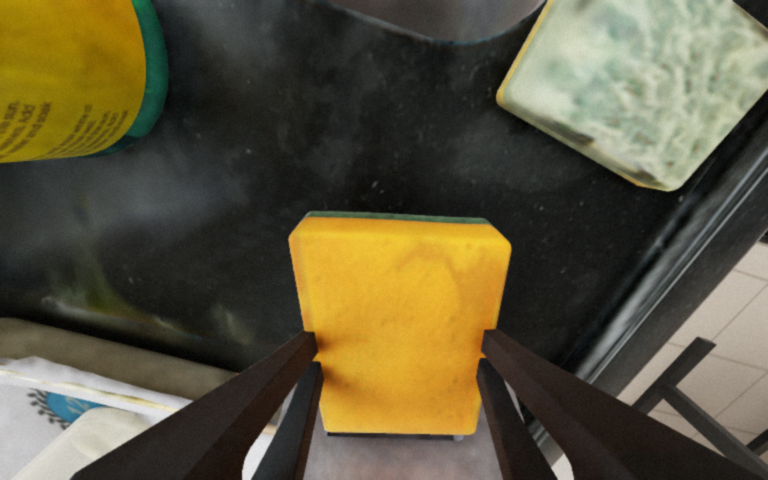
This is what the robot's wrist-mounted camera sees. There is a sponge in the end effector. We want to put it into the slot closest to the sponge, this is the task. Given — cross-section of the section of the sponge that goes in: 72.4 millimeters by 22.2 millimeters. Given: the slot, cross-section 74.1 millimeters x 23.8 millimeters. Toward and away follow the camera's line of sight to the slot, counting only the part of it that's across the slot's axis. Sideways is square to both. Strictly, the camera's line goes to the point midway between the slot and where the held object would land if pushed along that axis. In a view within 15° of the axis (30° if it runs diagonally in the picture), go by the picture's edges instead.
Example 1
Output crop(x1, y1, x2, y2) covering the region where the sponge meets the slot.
crop(200, 130, 550, 480)
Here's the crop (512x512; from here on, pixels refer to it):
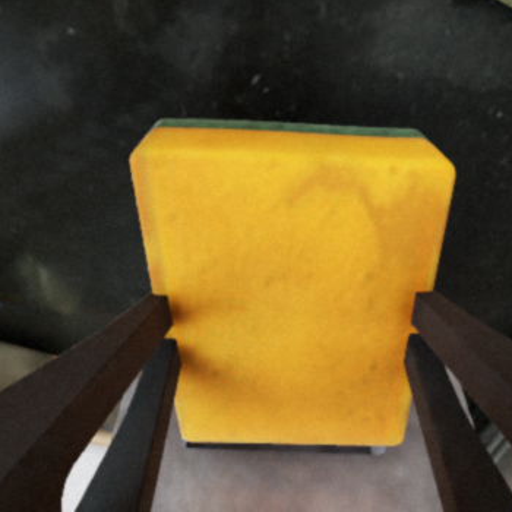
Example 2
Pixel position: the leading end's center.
(290, 412)
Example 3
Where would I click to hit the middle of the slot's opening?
(283, 412)
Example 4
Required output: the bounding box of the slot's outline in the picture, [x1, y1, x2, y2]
[178, 374, 387, 455]
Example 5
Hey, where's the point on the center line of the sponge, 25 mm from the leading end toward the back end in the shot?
(291, 364)
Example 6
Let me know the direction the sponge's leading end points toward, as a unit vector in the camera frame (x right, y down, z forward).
[0.01, 0.90, 0.43]
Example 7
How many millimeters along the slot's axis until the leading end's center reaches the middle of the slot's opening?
12.4 mm
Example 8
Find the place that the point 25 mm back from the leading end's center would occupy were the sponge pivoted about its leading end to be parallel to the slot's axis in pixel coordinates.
(298, 387)
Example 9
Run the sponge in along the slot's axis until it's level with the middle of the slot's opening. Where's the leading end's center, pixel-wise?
(286, 422)
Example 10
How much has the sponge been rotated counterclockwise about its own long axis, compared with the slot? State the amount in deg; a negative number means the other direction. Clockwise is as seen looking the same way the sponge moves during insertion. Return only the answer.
-1
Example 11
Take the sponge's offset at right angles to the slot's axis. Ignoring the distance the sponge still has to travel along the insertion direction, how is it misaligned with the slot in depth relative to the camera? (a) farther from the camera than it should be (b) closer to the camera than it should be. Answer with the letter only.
b
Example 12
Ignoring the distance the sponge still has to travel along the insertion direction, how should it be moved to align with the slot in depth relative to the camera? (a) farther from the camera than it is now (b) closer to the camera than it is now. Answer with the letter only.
a
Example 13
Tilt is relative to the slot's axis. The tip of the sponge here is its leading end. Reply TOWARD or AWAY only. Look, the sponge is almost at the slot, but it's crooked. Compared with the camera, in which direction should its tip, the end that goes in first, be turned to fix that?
AWAY
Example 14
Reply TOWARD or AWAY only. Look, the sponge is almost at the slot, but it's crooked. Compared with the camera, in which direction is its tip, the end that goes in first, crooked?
TOWARD
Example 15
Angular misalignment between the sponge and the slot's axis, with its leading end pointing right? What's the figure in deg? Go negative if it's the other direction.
9
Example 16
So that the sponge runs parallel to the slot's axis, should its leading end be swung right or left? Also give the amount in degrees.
9 degrees left
